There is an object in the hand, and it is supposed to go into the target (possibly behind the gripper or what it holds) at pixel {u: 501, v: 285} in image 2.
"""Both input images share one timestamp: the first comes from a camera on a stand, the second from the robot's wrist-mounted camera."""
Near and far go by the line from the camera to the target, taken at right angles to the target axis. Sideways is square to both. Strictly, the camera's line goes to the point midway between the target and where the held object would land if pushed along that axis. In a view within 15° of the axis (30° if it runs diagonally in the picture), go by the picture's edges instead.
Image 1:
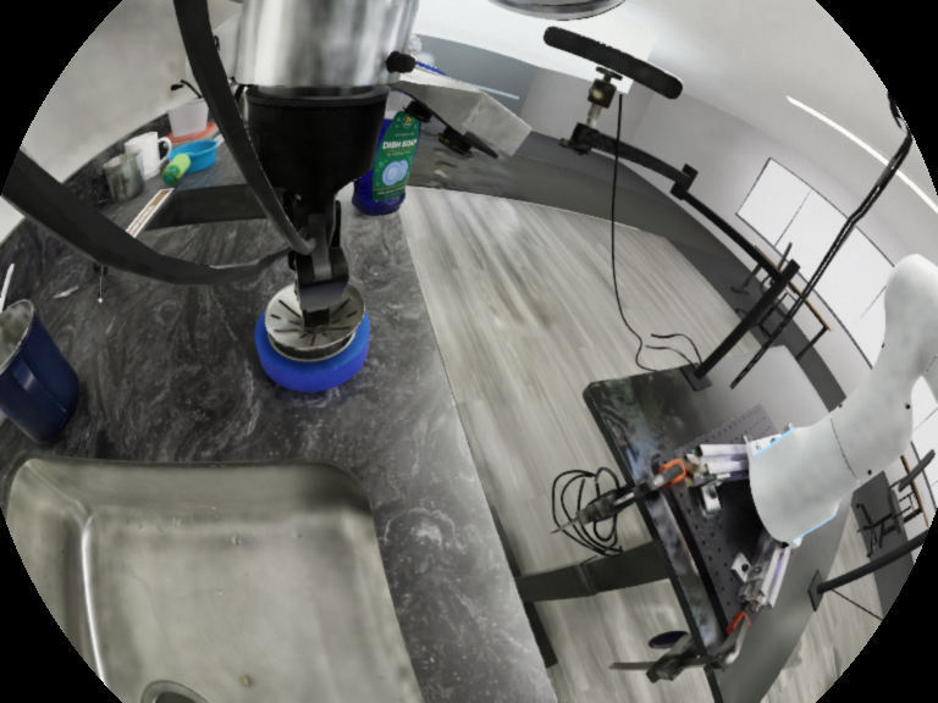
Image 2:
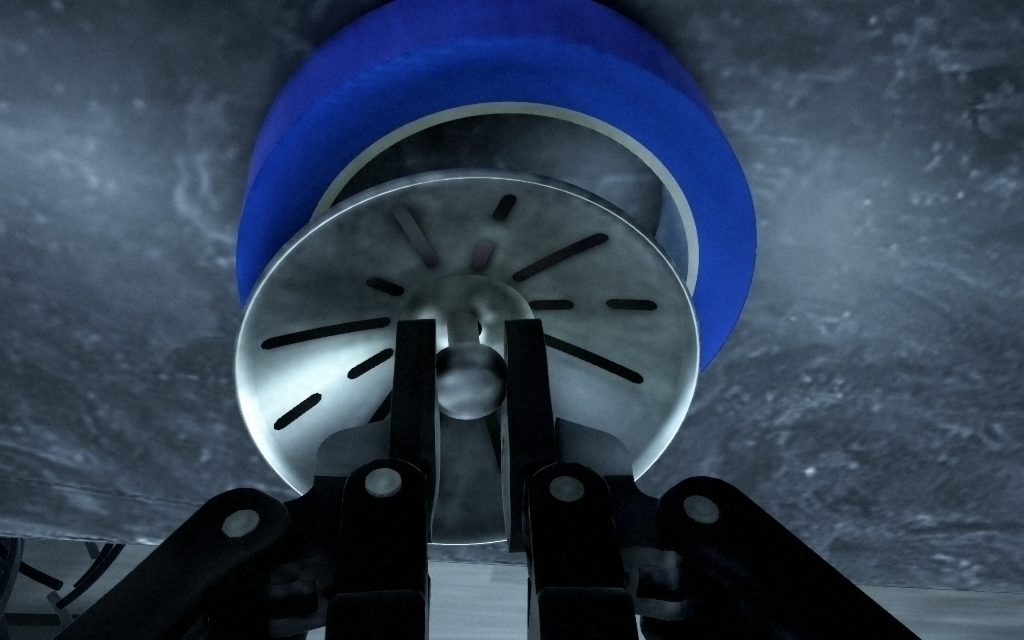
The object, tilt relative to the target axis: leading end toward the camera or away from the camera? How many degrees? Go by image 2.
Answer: Away, 4°

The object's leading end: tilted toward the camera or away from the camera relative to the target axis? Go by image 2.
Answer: Away

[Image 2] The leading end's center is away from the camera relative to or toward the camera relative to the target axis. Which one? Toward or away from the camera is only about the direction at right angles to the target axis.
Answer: Away

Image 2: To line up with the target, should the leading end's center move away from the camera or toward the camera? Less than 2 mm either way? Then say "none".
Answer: Toward
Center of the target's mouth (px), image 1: x=311, y=325
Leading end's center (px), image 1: x=316, y=323
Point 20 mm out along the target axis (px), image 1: x=310, y=308
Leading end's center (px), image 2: x=467, y=328
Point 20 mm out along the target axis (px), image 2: x=510, y=348
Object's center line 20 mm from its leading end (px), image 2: x=473, y=391
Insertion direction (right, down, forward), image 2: [-0.09, -0.62, 0.78]
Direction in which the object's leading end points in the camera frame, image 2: [-0.09, -0.56, 0.82]
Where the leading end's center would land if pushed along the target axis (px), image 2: x=464, y=300
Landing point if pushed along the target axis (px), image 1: x=317, y=330

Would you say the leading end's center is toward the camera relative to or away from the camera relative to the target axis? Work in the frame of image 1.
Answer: Toward

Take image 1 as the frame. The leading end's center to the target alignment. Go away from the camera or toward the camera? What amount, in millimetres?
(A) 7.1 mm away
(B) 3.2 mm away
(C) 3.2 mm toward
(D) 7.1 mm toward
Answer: A
